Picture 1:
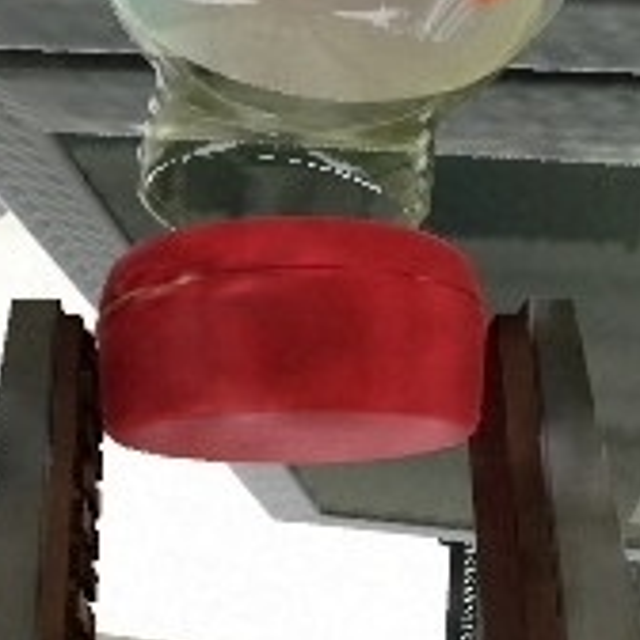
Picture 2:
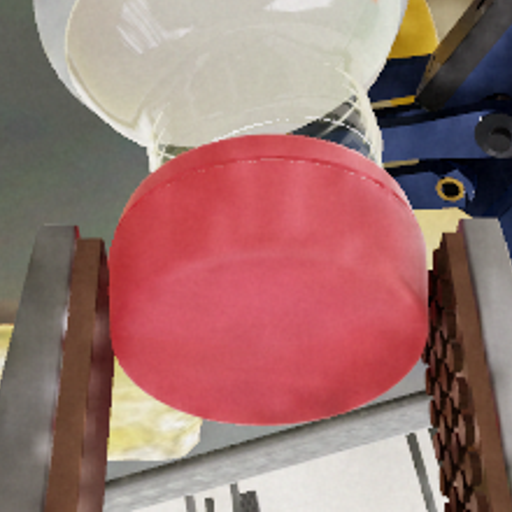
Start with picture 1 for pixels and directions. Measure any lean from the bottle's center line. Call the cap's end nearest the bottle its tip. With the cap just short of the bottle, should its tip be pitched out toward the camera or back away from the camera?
Back away from the camera

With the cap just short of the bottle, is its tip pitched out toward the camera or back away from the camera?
Out toward the camera

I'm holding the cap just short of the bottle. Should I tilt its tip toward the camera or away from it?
Away from the camera.

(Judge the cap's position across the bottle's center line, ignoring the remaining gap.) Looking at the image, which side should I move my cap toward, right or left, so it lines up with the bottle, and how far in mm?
Left, 2.1 mm

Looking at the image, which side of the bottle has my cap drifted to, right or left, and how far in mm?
Right, 2.1 mm

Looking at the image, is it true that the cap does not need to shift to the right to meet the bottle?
Yes

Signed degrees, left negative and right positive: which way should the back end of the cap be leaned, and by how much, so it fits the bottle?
-10°

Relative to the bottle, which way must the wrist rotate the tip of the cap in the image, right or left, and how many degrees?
Right, 10 degrees
